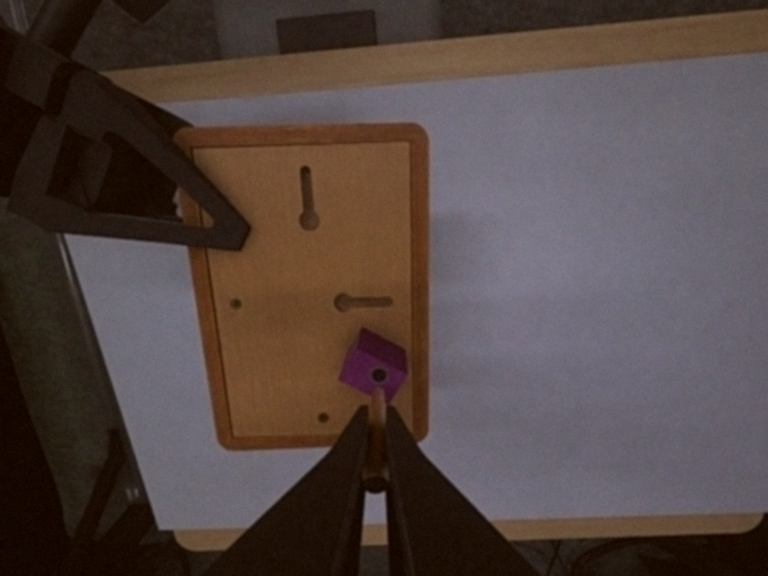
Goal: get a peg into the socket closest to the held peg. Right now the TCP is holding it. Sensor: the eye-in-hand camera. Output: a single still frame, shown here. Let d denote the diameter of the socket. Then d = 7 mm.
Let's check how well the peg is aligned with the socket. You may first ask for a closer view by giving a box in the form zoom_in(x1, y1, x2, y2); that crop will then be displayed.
zoom_in(340, 350, 450, 460)
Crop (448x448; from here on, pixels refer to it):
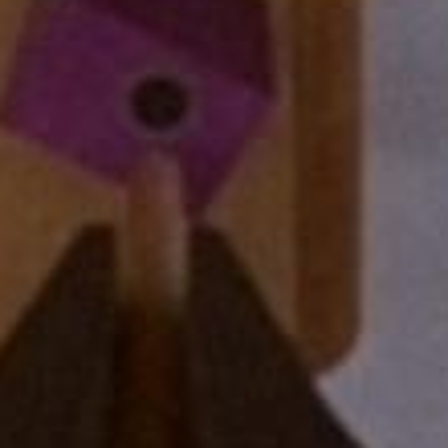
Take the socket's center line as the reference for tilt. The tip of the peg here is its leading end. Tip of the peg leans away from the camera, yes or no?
No
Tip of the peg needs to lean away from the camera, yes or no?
Yes
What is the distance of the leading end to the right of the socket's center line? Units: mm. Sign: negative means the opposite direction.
0.0
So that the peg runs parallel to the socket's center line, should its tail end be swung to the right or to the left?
Left
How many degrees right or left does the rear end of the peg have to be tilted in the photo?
2° left.
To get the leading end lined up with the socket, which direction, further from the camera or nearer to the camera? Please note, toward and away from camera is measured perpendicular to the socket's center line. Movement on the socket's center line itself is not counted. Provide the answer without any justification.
Nearer
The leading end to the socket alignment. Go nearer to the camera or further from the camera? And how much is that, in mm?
Nearer, 2.0 mm
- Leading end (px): (154, 173)
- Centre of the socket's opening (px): (159, 103)
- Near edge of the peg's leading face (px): (155, 152)
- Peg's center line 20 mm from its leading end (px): (150, 323)
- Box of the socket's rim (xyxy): [127, 74, 191, 132]
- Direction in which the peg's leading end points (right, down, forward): [0.00, -0.32, 0.95]
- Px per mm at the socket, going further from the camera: 8.2
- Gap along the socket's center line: 10.3 mm
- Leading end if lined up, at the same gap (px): (155, 156)
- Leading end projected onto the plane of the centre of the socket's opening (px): (157, 119)
